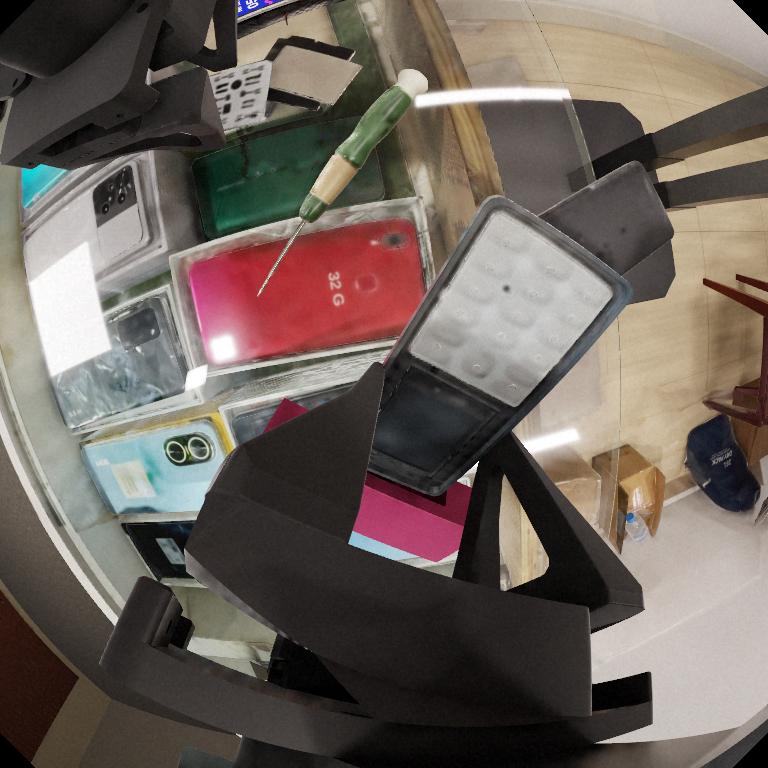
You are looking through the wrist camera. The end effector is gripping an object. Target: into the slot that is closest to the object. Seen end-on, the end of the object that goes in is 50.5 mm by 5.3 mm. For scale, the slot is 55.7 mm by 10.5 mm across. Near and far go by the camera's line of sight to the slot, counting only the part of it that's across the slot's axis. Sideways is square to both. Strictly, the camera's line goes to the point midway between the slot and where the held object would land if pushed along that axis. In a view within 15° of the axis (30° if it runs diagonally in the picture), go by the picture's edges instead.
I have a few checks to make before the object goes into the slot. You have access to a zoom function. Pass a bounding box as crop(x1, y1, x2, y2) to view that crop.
crop(270, 160, 680, 570)
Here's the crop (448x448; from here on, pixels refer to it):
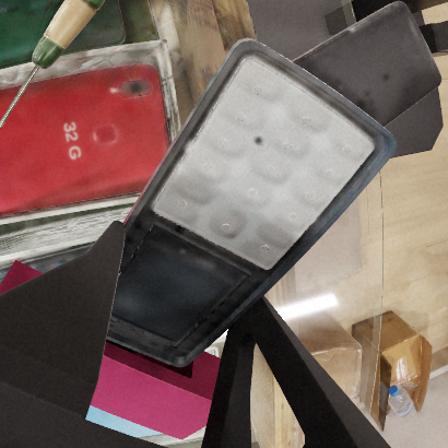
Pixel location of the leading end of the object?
(126, 342)
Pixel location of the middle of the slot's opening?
(133, 342)
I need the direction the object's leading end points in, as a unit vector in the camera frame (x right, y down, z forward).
[-0.42, 0.67, 0.61]
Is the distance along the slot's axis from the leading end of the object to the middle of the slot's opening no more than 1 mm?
Yes
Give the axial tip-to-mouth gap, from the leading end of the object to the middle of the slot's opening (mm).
0.6 mm
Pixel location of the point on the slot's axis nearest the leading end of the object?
(134, 341)
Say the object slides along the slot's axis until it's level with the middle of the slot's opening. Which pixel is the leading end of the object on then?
(125, 343)
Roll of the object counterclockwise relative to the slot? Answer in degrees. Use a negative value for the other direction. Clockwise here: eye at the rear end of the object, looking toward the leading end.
1.3
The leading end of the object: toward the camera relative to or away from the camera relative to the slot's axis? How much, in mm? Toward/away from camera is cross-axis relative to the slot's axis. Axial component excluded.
Toward, 3.0 mm
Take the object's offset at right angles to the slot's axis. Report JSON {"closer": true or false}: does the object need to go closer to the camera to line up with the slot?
{"closer": false}
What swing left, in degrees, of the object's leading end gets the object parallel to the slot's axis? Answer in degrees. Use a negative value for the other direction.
0.7
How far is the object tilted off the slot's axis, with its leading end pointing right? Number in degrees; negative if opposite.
0.7
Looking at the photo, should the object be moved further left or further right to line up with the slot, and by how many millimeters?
Further right, 2.0 mm
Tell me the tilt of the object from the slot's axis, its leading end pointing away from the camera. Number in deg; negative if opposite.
0.8
